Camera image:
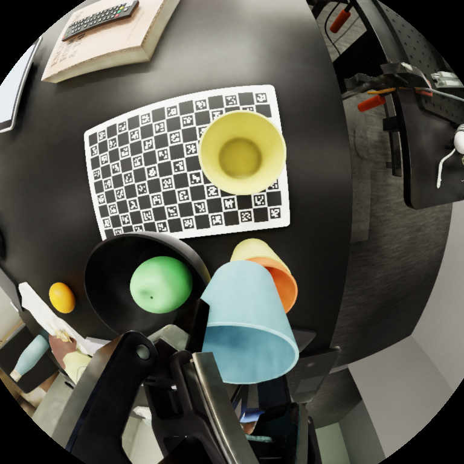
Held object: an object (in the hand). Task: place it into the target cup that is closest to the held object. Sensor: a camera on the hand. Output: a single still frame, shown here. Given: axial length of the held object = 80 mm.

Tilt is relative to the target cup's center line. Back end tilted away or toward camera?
away
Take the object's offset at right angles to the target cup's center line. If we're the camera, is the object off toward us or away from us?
toward us
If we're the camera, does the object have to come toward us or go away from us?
away from us
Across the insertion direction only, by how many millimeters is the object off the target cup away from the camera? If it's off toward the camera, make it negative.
-22 mm
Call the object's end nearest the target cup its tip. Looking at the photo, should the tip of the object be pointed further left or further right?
It should be pointed further left.
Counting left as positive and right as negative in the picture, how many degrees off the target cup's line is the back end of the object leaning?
6°
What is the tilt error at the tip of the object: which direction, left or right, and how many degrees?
Right, 6°
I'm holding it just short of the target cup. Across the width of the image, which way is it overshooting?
To the left.
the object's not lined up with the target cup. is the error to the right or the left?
to the left
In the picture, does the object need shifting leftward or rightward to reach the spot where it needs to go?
It needs shifting rightward.
